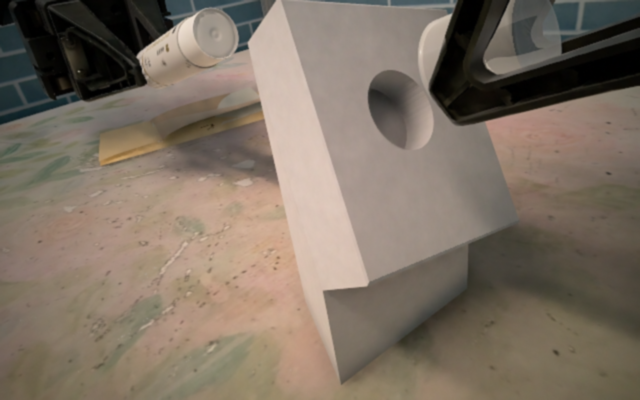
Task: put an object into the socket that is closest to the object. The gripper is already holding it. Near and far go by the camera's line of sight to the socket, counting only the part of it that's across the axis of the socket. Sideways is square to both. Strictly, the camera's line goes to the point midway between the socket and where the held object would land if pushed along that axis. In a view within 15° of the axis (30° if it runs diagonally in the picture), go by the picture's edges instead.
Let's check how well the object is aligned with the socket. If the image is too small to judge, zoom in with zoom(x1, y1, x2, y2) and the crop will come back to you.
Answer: zoom(340, 20, 640, 320)
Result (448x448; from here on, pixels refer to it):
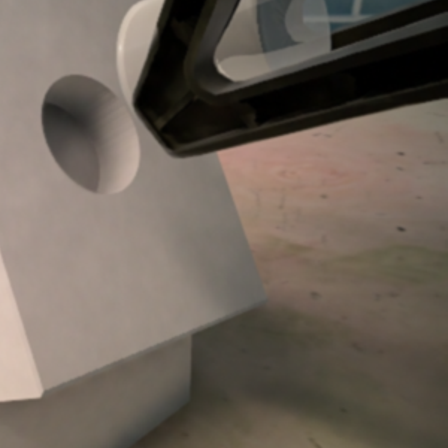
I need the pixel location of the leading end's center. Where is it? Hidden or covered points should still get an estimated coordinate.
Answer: (160, 69)
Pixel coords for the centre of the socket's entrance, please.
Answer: (92, 133)
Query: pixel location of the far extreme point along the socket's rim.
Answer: (127, 111)
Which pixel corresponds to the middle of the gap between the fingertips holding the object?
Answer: (200, 96)
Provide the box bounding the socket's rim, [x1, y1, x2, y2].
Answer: [41, 74, 139, 194]
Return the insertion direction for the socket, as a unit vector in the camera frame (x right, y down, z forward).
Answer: [-0.51, 0.23, 0.83]
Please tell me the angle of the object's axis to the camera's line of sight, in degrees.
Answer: 56 degrees
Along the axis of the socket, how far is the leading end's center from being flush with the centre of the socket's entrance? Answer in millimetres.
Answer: 24.3 mm
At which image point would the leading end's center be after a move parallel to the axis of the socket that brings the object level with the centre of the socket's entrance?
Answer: (77, 123)
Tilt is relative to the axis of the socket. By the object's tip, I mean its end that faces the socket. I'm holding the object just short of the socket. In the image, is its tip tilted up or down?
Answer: Up
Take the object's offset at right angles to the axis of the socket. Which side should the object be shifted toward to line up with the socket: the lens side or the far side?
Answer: the far side
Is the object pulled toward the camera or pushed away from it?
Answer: pulled
